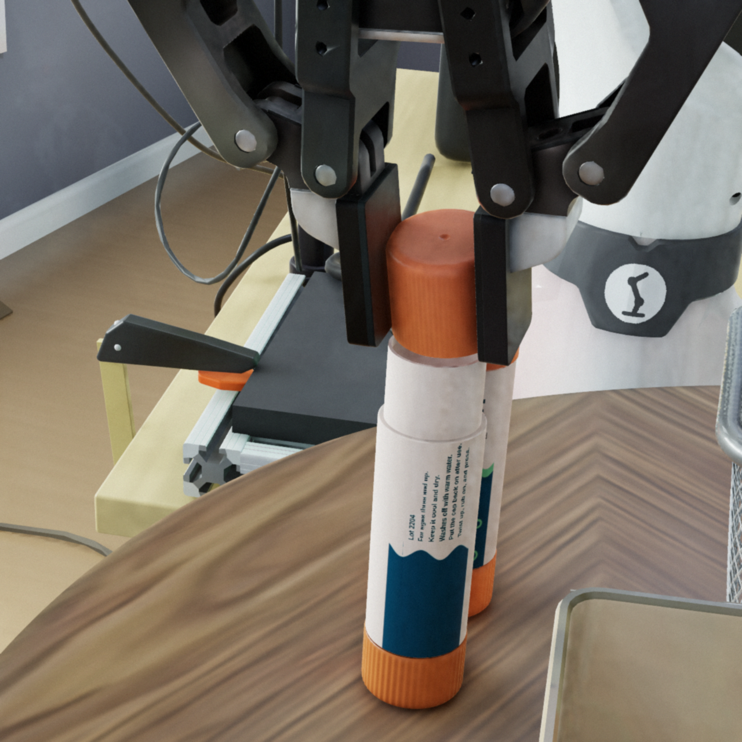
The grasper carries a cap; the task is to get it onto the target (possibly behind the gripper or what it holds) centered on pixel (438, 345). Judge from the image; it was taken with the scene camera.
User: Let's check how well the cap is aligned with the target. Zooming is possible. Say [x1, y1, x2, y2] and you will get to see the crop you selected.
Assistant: [310, 220, 540, 450]
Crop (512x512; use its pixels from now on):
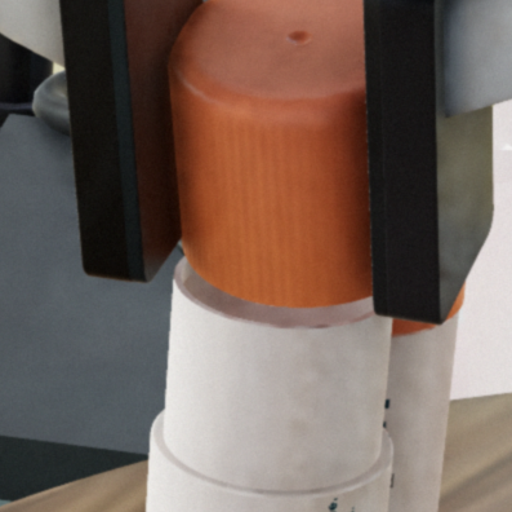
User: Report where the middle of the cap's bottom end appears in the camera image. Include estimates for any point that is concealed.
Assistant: (310, 232)
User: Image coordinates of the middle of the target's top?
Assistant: (284, 280)
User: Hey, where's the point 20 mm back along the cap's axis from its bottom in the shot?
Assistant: (301, 73)
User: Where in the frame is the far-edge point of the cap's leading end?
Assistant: (313, 159)
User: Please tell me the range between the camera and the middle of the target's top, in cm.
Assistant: 32.8 cm
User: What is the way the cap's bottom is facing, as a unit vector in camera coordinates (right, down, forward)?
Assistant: [0.08, 0.80, 0.60]
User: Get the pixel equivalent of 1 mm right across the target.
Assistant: 9.3
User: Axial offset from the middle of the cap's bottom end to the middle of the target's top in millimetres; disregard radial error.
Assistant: 5.7 mm
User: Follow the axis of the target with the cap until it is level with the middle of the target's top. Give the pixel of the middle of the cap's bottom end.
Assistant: (306, 281)
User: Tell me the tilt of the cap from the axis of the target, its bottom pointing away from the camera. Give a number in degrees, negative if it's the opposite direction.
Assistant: 12.4
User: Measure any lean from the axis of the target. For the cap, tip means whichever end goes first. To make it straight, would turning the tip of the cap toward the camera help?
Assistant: Yes
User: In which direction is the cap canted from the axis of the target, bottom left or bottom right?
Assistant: Right
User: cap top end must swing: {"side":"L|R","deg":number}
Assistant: {"side":"R","deg":6.9}
